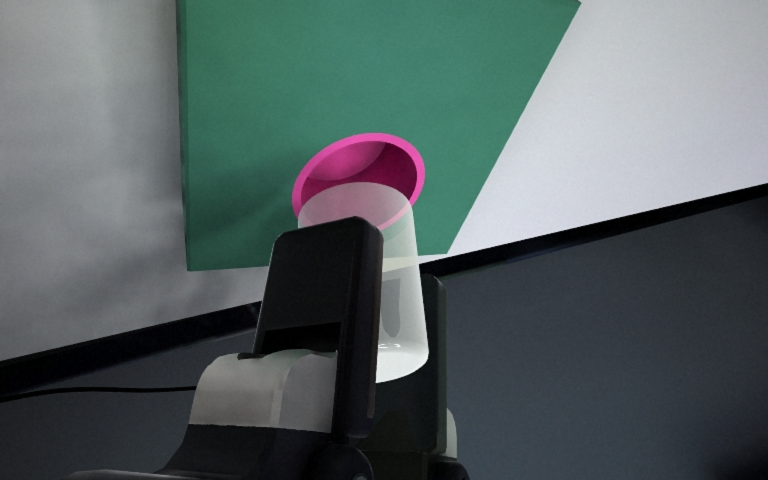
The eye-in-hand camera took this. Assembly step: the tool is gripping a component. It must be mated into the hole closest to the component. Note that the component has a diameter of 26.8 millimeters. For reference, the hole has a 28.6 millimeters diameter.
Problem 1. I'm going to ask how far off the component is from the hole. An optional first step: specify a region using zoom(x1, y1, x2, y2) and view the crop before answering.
zoom(230, 80, 440, 290)
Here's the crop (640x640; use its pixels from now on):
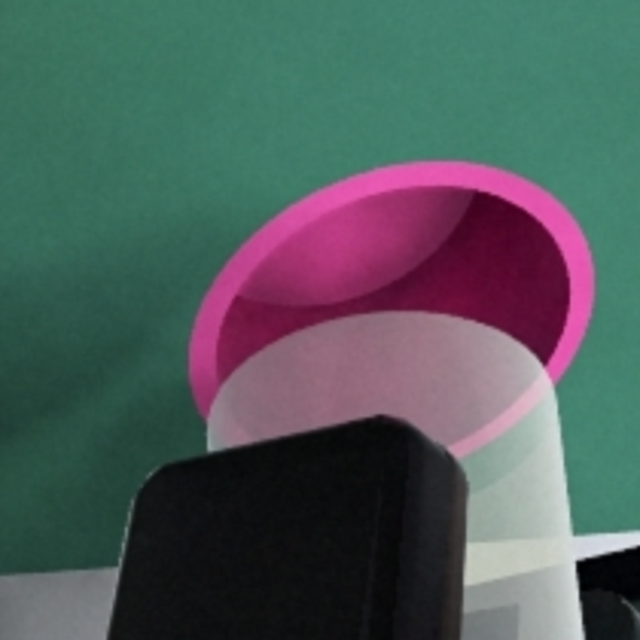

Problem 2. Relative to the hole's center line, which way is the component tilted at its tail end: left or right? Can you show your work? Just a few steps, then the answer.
Leading end at [383, 424]
10 mm back along its center line: [397, 534]
If it were straight, that would be at [421, 519]
The difference has a component of 29.0 px left
At about 13.74 px/mm, that's 29.0 / 13.74 = 2.1 mm
Its tail end leans asin(2.1 / 10) = 12° that way, so its leading end points right
=> left

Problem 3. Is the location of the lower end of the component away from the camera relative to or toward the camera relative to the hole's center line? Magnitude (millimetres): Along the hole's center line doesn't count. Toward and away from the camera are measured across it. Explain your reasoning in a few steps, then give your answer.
Leading end at [383, 424], hole at [398, 339]
Gap along the axis ≈ 5.3 mm
Pushed straight in, it lands at [364, 377]
Its miss has a component of 22.5 px away from the camera
Scale that way ≈ 8.94 px/mm
Offset = 22.5 / 8.94 = 2.5 mm
=> away, 2.5 mm

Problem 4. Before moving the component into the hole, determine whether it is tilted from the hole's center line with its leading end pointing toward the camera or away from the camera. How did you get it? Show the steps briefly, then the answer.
If it were straight, the component would be seen about 48° from end-on
It's seen about 54° from end-on
Its tail end leans 54 - 48 = 6° away from the camera, so its leading end points toward the camera
=> toward

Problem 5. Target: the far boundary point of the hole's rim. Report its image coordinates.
[442, 449]

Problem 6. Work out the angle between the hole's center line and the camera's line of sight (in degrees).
45°

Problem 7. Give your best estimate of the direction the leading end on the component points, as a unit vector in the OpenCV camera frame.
[-0.13, -0.83, 0.54]
